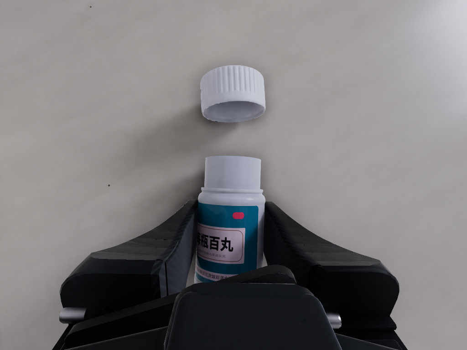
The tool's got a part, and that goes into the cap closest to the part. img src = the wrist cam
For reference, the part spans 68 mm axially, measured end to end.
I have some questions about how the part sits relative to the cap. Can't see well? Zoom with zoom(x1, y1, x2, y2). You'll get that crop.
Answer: zoom(110, 20, 380, 290)
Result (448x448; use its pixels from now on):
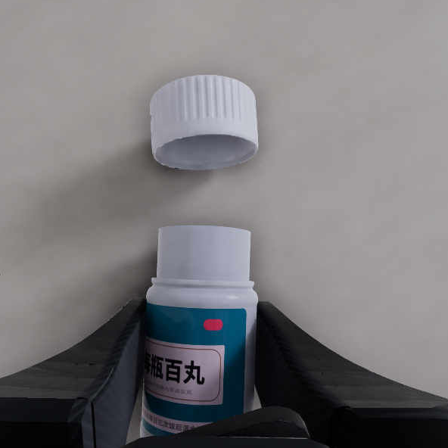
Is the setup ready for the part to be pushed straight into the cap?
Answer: No. Tilt the part's rear end 5° to the right, pivoting on its leading end. Shift the part 2 mm to the right. Then guide it straight in.
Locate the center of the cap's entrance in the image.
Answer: (205, 154)
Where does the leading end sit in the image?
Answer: (204, 231)
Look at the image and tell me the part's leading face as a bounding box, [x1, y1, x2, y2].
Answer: [158, 225, 250, 236]
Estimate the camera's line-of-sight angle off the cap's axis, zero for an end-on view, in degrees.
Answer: 71°
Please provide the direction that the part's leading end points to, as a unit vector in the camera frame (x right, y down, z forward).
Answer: [0.04, -1.00, 0.04]
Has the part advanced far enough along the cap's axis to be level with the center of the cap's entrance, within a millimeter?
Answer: No
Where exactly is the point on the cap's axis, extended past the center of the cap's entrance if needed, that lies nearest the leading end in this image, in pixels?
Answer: (209, 231)
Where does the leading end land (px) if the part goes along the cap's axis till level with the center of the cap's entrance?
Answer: (200, 154)
